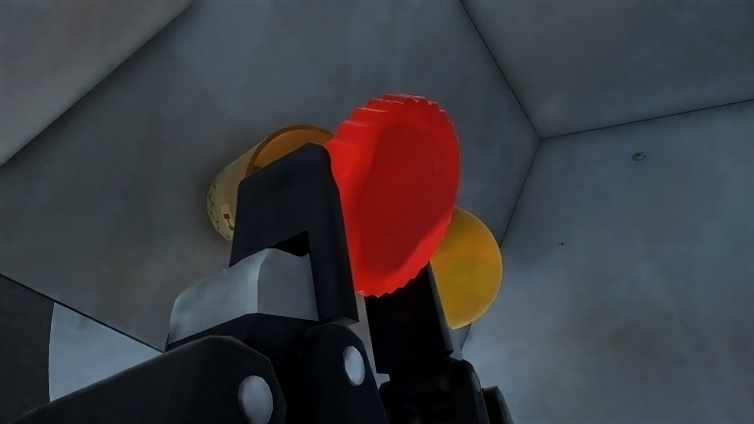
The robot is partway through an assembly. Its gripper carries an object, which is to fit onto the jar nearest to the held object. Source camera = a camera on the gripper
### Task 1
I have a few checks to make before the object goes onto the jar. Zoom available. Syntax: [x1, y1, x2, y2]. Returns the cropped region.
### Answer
[160, 20, 470, 330]
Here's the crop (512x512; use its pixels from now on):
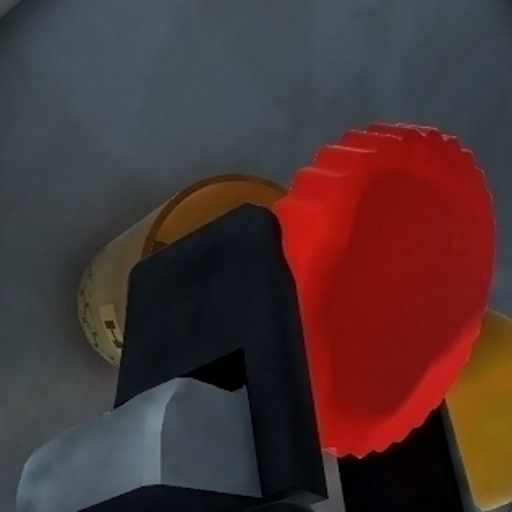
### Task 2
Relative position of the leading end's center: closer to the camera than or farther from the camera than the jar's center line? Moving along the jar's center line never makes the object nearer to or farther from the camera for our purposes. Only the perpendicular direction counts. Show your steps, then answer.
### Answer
Leading end at (369, 289), jar at (253, 288)
Gap along the axis ≈ 32.5 mm
Pushed straight on, it lands at (261, 301)
Its miss has a component of 6.8 px farther from the camera
Scale that way ≈ 4.42 px/mm
Offset = 6.8 / 4.42 = 1.5 mm
Final answer: farther
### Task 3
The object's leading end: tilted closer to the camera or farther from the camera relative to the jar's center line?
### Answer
closer
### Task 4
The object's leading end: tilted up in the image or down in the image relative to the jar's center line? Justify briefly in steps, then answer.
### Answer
Leading end at (369, 289)
10 mm back along its center line: (420, 306)
If it were straight, that would be at (415, 284)
The difference has a component of 22.6 px down in the image
At about 6.87 px/mm, that's 22.6 / 6.87 = 3.3 mm
Its rear end leans asin(3.3 / 10) = 19° that way, so its leading end points up in the image
Final answer: up
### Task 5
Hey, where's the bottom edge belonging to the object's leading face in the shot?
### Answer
(350, 434)
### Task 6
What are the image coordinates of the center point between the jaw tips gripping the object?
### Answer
(304, 305)
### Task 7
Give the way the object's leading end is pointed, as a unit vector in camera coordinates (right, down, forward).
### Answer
[-0.74, -0.27, 0.62]
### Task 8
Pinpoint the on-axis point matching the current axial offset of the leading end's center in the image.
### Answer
(360, 273)
